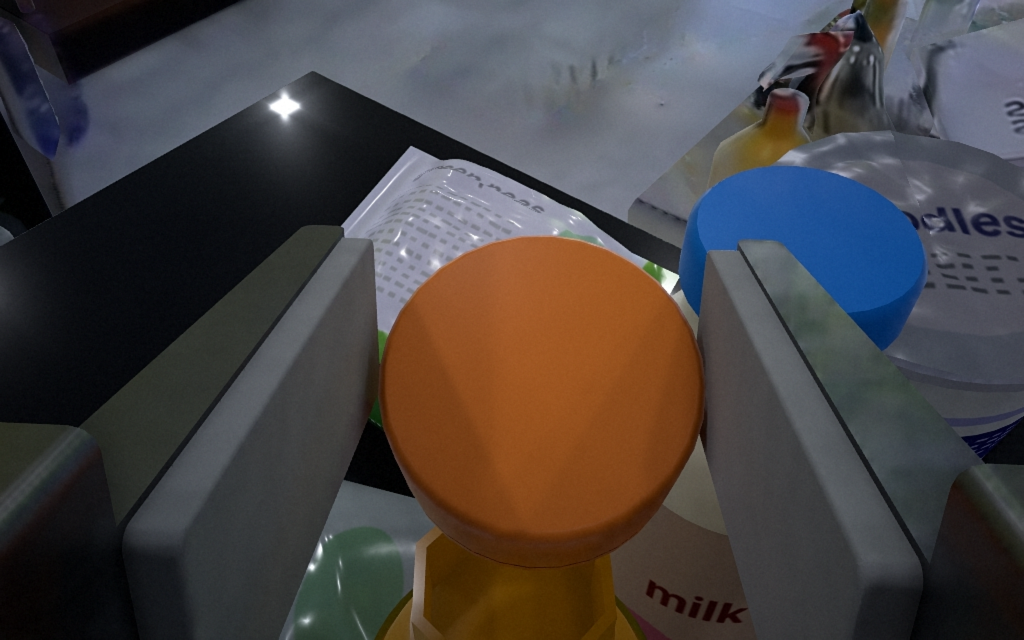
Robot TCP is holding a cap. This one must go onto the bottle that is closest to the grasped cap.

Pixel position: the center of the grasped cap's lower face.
(539, 426)
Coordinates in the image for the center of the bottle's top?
(513, 579)
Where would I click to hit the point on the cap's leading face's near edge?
(534, 571)
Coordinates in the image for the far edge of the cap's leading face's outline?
(543, 299)
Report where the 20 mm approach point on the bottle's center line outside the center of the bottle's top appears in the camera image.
(515, 495)
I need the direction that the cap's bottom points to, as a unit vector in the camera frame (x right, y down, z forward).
[0.02, 0.40, 0.92]
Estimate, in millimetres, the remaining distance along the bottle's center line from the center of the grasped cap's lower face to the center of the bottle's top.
20.4 mm
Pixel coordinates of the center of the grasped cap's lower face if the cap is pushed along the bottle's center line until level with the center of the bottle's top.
(534, 516)
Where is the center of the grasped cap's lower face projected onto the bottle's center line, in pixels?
(515, 493)
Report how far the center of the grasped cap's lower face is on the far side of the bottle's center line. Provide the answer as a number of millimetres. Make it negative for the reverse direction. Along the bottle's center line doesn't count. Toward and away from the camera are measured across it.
9.0
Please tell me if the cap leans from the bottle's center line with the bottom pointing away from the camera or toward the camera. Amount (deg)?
Away, 19 deg
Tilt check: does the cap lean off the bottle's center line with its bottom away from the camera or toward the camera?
Away
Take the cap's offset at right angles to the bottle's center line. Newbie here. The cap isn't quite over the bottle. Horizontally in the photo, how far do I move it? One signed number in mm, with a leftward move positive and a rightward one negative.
+2.4 mm
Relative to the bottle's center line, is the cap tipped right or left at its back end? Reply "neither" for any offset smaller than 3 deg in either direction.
neither
